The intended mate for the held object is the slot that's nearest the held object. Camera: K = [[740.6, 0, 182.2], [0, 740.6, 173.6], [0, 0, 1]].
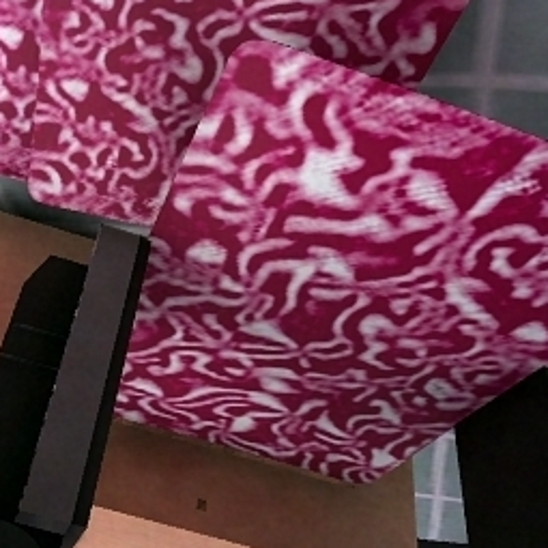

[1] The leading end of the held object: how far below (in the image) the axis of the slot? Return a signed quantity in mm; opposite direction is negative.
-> 1.6

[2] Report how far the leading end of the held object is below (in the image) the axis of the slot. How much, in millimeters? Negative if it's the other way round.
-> 1.6

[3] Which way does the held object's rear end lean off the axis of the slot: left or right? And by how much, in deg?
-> 0 deg

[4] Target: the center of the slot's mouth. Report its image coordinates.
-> (210, 441)

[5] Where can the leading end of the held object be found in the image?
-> (222, 445)

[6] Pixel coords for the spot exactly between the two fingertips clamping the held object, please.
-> (319, 341)

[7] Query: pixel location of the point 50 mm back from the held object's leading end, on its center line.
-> (345, 312)

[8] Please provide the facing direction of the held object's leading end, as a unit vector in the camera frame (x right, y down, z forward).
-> [-0.29, 0.62, 0.73]

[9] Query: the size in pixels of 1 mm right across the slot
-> 5.1

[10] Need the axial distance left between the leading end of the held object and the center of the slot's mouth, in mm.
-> 2.8 mm

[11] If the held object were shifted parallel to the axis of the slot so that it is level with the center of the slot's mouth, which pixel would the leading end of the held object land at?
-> (217, 451)

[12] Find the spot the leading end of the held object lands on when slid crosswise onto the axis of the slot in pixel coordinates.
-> (215, 436)

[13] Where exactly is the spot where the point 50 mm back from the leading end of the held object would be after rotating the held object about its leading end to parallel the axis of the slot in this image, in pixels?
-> (346, 314)
